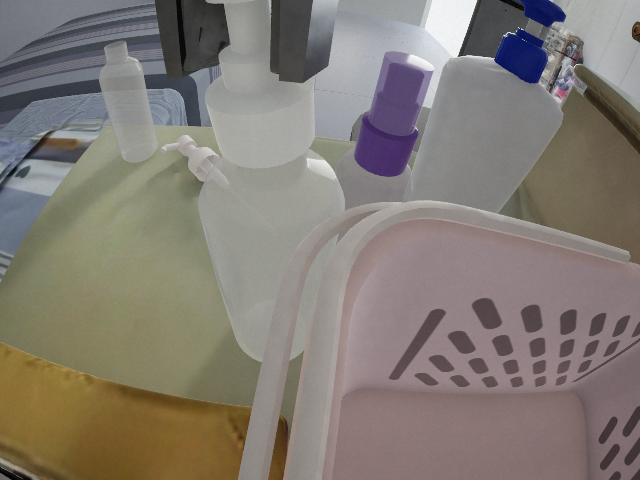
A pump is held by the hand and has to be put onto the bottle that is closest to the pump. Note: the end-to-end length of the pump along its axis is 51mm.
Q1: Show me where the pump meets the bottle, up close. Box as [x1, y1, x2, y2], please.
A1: [140, 0, 400, 260]
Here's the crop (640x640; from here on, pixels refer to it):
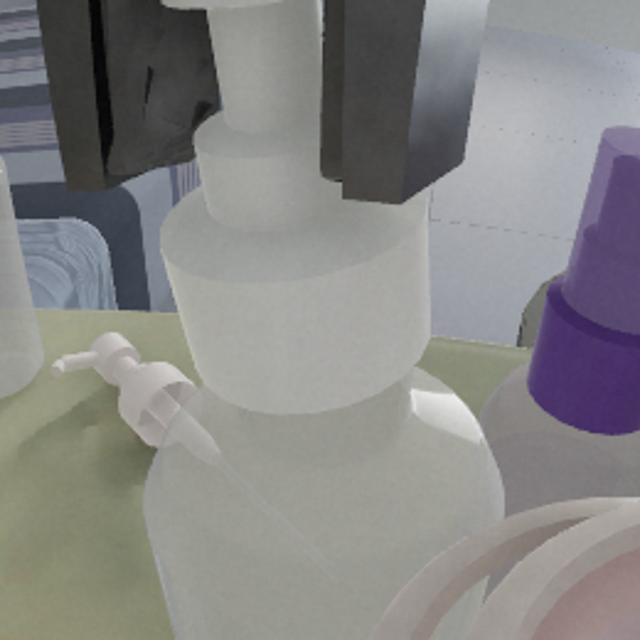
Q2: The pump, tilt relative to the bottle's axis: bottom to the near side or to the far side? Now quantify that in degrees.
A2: Far side, 3 deg
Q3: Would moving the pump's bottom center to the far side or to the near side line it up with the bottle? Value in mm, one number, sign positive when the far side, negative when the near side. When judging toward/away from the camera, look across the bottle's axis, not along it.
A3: 1
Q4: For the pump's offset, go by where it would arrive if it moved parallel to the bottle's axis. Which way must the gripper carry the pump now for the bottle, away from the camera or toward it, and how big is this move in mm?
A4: Away from the camera, 1 mm.
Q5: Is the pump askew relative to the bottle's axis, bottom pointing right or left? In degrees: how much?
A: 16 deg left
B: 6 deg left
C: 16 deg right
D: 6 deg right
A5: D
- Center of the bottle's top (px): [325, 402]
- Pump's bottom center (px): [311, 335]
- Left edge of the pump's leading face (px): [194, 347]
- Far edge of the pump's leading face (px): [312, 273]
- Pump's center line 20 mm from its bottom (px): [290, 162]
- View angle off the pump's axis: 54 deg
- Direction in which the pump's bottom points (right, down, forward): [-0.01, 0.56, 0.83]
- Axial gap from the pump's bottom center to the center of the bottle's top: 10 mm
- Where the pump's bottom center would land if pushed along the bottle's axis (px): [310, 406]
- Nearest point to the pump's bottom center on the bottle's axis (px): [327, 331]
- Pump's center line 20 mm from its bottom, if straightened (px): [316, 157]
